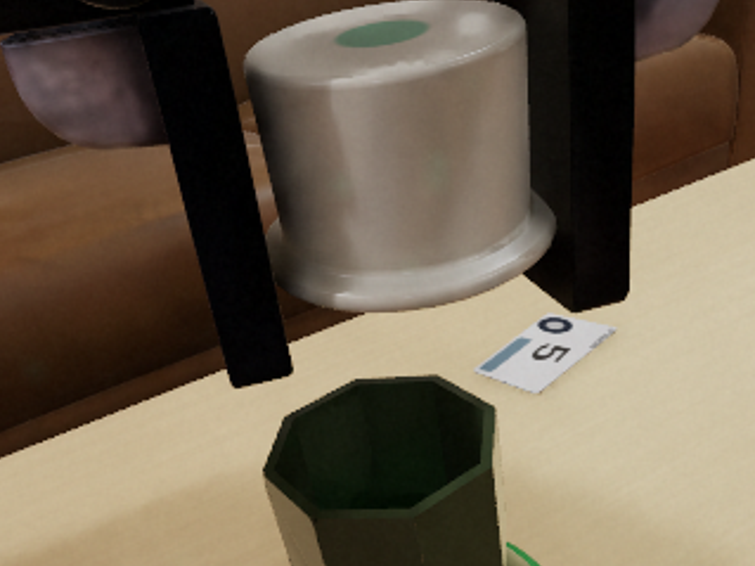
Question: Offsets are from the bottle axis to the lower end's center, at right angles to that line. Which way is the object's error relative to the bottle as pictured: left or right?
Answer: Right

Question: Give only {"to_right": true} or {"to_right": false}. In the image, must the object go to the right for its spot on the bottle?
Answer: {"to_right": false}

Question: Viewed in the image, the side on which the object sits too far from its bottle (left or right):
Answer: Right

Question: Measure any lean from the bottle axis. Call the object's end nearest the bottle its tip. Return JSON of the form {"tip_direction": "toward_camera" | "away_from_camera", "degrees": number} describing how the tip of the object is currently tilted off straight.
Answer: {"tip_direction": "away_from_camera", "degrees": 3}

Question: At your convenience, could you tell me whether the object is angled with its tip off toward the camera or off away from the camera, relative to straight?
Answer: Away

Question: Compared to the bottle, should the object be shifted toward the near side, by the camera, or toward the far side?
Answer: Toward the near side, 15.9 mm.

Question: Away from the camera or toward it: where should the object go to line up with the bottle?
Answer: Toward it
